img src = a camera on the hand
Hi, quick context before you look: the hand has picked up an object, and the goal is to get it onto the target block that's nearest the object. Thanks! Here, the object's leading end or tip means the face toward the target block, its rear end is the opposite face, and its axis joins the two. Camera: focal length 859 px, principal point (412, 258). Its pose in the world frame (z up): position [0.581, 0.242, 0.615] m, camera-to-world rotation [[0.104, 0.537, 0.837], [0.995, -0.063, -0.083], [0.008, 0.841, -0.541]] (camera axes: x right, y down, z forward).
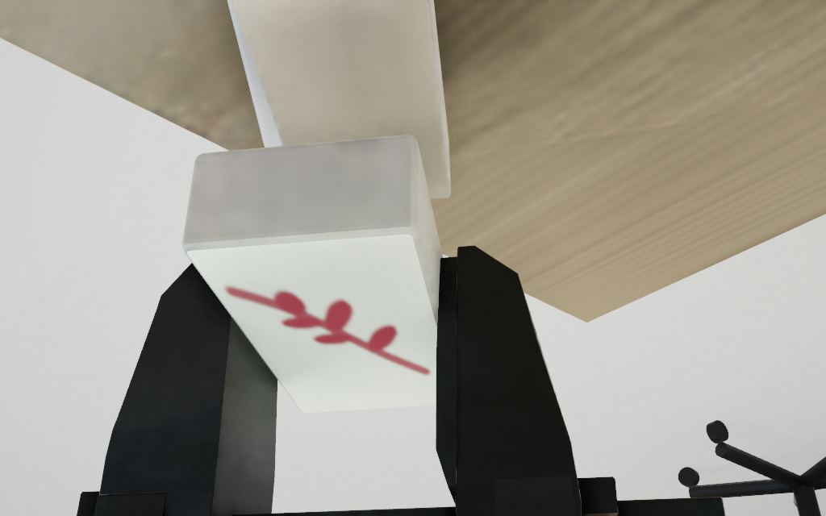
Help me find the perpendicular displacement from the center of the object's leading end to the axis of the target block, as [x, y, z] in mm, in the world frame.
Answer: [-8.3, 0.9, 0.0]
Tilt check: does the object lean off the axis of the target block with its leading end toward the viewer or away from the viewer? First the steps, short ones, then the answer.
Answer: Leading end at (349, 256)
10 mm back along its center line: (347, 312)
If it were straight, that would be at (347, 310)
The difference has a component of 1.6 px away from the viewer
At about 3.16 px/mm, that's 1.6 / 3.16 = 0.5 mm
Its rear end leans asin(0.5 / 10) = 3° that way, so its leading end points toward the viewer
Answer: toward
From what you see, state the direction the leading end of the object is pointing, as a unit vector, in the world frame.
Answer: [-0.05, 0.01, -1.00]
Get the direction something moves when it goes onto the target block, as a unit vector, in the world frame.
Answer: [0.00, 0.00, -1.00]
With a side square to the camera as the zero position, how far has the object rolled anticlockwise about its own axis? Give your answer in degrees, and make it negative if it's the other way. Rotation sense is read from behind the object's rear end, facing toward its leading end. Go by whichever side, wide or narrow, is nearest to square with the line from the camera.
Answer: 13
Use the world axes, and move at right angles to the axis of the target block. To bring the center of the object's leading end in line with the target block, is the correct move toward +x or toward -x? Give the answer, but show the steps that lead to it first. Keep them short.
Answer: Move to the right ≈ -0.6 mm, along [0.19, 0.98, 0.00]
Move away from the viewer ≈ -8.3 mm, along [0.98, -0.19, 0.00]
x: -0.6 × 0.19 + -8.3 × 0.98 = -8.2 mm
Answer: -x
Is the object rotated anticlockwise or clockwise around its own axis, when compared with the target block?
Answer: anticlockwise
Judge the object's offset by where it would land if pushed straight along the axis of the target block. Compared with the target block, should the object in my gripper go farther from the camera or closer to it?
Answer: It should go closer to the camera.
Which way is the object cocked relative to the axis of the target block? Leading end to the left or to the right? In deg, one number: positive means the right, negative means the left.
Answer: 0
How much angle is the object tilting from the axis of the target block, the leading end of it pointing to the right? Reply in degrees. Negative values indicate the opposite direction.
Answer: 0
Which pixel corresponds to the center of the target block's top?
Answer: (351, 99)
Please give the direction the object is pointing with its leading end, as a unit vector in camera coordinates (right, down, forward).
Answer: [0.00, -0.87, 0.50]
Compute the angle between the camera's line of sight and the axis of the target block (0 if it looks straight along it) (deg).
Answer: 47
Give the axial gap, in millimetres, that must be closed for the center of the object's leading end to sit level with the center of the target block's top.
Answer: 26.1 mm
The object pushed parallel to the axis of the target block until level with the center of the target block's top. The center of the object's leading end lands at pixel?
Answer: (354, 132)
